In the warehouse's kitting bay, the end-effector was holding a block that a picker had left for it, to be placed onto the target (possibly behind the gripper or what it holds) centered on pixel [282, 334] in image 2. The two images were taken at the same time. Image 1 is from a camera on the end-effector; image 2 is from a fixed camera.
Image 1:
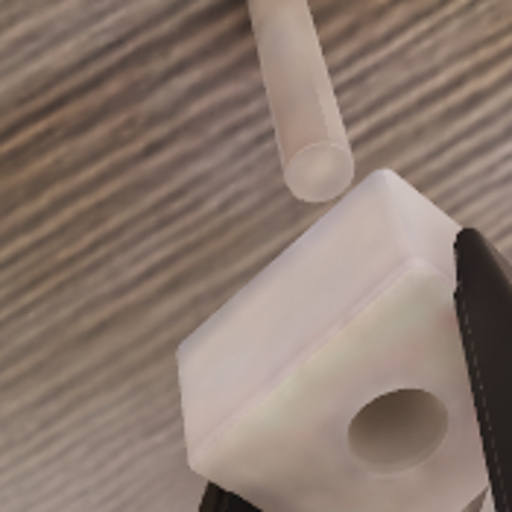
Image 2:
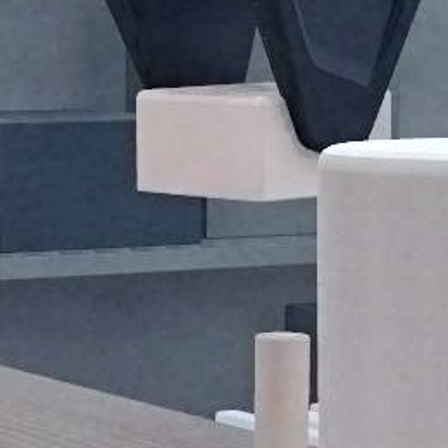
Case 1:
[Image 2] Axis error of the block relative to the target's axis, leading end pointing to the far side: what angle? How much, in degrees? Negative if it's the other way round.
1
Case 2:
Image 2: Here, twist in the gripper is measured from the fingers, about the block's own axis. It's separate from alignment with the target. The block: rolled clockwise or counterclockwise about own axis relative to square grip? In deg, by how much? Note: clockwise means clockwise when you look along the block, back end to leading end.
1 deg counterclockwise
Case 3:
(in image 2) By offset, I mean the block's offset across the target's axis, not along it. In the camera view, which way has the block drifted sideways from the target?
To the left
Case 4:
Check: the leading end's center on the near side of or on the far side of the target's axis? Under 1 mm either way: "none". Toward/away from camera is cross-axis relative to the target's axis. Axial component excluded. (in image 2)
Near side
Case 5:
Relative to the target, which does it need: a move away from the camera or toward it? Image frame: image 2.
away
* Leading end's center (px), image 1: [364, 321]
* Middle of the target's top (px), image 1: [320, 174]
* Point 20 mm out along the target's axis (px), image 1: [347, 281]
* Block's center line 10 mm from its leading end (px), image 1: [384, 389]
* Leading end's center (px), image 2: [264, 189]
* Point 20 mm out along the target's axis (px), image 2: [283, 209]
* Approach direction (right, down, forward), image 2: [0.01, 0.98, 0.19]
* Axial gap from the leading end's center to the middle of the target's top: 0.0231 m
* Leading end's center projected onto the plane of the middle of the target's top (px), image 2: [262, 335]
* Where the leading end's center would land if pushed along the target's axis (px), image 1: [331, 194]
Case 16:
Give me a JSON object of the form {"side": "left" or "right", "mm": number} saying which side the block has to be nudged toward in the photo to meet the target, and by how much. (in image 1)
{"side": "left", "mm": 0.7}
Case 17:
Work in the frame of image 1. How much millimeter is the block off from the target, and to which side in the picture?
0.7 mm to the right
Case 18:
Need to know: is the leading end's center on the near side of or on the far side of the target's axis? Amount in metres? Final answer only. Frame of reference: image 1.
0.0034 m to the far side
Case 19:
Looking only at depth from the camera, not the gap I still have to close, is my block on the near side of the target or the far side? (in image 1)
It's on the far side.
